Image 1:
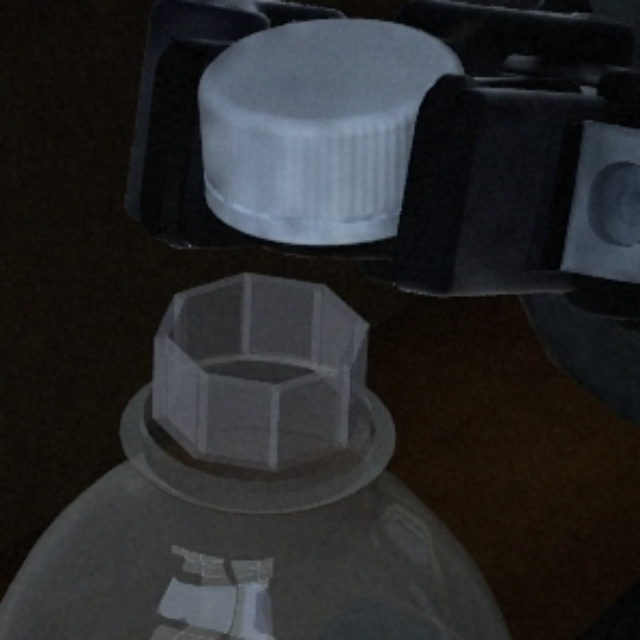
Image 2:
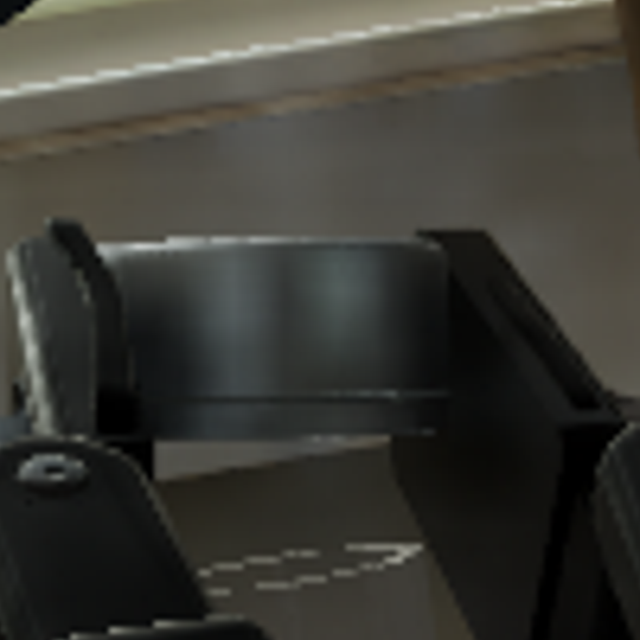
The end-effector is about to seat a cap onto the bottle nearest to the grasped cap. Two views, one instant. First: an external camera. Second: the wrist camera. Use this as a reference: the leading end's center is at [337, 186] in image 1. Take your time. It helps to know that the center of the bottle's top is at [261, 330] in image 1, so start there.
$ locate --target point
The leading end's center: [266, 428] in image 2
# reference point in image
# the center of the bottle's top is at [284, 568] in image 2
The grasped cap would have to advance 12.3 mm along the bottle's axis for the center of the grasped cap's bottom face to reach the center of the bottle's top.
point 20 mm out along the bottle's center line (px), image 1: [267, 172]
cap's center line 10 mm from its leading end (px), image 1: [332, 102]
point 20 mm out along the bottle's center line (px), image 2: [249, 330]
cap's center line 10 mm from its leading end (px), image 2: [265, 298]
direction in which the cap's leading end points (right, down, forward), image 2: [0.02, 1.00, 0.00]
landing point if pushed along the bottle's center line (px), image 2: [289, 586]
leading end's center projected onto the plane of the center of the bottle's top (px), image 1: [332, 282]
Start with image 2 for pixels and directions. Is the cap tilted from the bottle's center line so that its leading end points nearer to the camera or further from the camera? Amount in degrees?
further, 1°
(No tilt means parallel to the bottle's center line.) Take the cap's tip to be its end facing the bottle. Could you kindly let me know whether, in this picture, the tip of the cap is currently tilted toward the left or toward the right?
The tip is tilted toward the left.
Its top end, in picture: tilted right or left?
right
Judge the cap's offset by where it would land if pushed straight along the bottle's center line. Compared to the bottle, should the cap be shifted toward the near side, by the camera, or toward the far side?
Toward the far side, 12.6 mm.
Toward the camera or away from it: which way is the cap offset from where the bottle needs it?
Toward
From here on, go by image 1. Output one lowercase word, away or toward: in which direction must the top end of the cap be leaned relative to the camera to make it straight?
toward
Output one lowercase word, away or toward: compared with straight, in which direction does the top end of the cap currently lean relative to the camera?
away
